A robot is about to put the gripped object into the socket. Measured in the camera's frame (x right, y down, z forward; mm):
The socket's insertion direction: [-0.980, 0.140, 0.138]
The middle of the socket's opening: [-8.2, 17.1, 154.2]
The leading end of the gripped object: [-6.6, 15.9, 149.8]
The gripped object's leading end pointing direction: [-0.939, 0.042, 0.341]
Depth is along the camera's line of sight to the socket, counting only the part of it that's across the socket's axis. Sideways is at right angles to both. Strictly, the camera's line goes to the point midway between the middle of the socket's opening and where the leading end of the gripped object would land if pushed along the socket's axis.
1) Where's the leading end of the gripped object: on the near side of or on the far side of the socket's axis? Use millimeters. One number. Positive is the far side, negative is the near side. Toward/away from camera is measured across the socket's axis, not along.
-4.2
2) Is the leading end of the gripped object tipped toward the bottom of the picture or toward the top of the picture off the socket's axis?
Up
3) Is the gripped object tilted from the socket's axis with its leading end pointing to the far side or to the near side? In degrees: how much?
Far side, 11 degrees
